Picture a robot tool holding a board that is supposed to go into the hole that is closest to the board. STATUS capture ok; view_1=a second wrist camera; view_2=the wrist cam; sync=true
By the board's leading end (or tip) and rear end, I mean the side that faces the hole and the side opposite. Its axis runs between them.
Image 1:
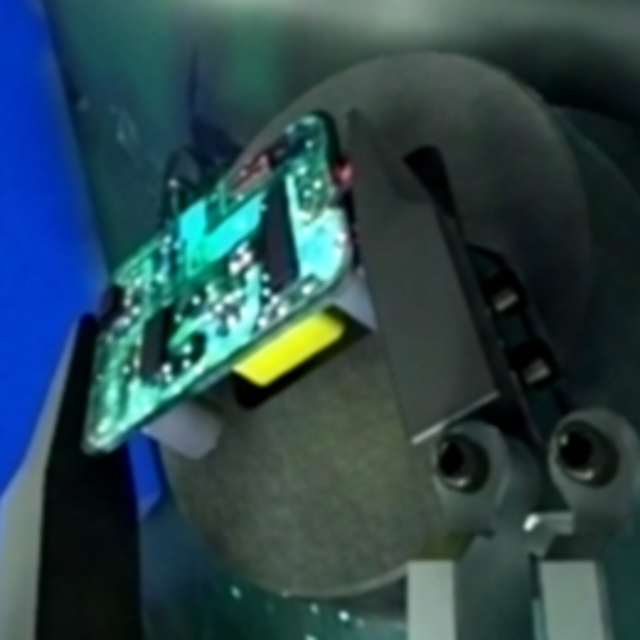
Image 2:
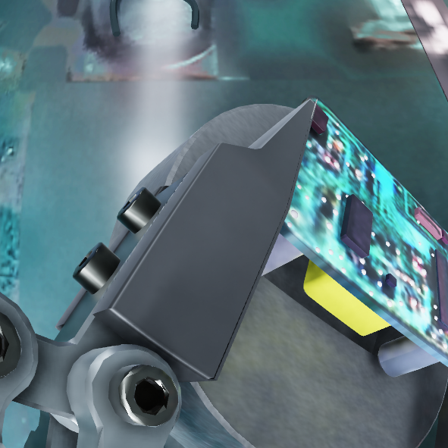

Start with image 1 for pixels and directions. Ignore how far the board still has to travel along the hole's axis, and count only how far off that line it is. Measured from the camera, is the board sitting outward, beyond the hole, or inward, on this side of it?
Inward
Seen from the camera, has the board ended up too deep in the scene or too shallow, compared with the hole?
Too shallow
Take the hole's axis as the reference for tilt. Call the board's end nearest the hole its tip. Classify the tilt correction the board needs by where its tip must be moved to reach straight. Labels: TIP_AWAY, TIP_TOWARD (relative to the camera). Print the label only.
TIP_AWAY
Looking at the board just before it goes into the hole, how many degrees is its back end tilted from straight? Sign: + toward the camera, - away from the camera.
-5°
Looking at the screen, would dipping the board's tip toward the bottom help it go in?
No
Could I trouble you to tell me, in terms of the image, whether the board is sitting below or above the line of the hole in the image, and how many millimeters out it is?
Below, 12 mm
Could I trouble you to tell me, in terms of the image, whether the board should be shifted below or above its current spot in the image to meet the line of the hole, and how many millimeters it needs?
Above, 12 mm
